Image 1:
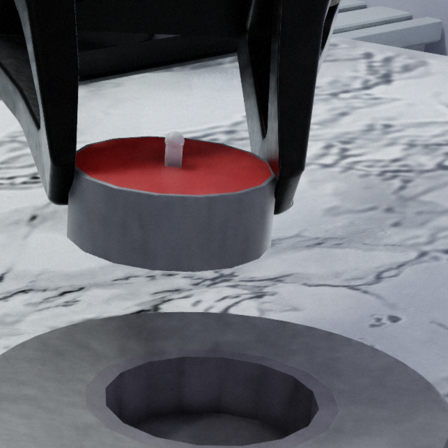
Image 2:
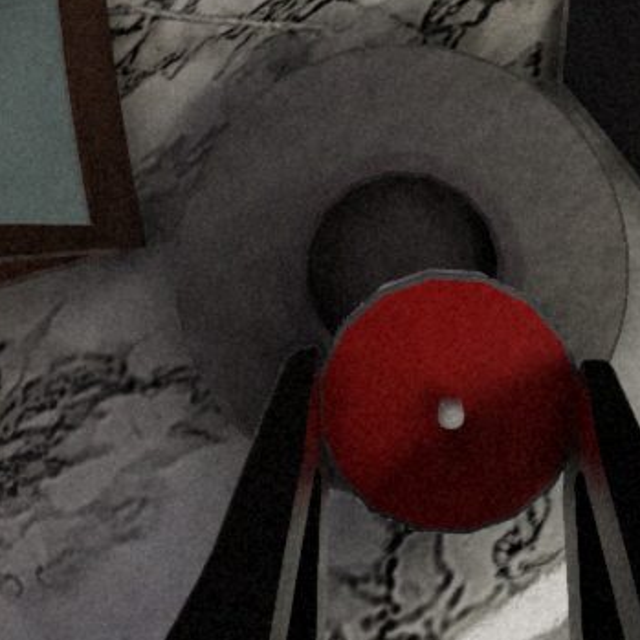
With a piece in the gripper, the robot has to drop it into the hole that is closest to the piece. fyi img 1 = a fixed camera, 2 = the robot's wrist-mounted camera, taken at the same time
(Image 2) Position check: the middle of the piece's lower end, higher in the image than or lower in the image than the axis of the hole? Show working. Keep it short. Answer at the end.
Leading end at (446, 389), hole at (401, 274)
Gap along the axis ≈ 25.9 mm
Pushed straight in, it lands at (439, 362)
Its miss has a component of 87.9 px down in the image
Scale that way ≈ 5.21 px/mm
Offset = 87.9 / 5.21 = 16.9 mm
=> lower
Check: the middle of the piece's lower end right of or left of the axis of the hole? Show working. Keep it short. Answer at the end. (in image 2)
Leading end at (446, 389), hole at (401, 274)
Gap along the axis ≈ 25.9 mm
Pushed straight in, it lands at (439, 362)
Its miss has a component of 37.2 px right
Scale that way ≈ 5.23 px/mm
Offset = 37.2 / 5.23 = 7.1 mm
=> right
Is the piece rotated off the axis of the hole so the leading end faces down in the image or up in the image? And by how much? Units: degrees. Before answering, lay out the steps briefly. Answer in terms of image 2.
Leading end at (446, 389)
20 mm back along its center line: (451, 418)
If it were straight, that would be at (454, 419)
The difference has a component of 1.4 px up in the image
At about 7.28 px/mm, that's 1.4 / 7.28 = 0.2 mm
Its back end leans asin(0.2 / 20) = 1° that way, so its leading end points down in the image
=> down, 1 deg
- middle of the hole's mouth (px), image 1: (211, 398)
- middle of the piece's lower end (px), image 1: (168, 236)
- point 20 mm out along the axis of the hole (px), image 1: (217, 297)
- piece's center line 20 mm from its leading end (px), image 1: (175, 132)
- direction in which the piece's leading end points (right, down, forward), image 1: [-0.07, 0.91, 0.41]
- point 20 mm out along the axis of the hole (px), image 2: (400, 281)
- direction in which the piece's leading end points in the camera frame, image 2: [-0.12, -0.12, 0.99]
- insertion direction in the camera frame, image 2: [-0.14, -0.13, 0.98]
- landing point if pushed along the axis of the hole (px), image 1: (162, 362)
